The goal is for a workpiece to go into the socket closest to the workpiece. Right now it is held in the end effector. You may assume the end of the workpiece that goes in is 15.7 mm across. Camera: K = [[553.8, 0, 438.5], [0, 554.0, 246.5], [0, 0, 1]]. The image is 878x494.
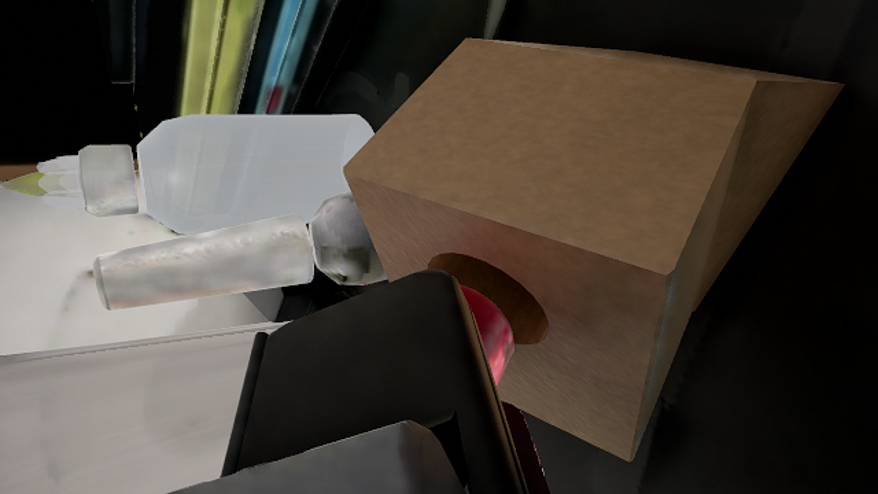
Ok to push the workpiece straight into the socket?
No. Tilt the workpiece's rear end 3° to the right and 9° away from the viewer, pivoting on its leading end. Then slide it straight in.
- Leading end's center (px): (470, 317)
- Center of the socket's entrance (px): (485, 300)
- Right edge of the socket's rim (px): (544, 339)
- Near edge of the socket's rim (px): (504, 271)
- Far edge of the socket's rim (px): (470, 324)
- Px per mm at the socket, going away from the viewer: 3.5
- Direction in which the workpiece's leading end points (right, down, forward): [0.53, -0.60, 0.60]
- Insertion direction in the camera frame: [0.52, -0.71, 0.48]
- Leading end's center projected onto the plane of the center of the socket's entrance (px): (481, 300)
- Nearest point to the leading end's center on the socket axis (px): (474, 318)
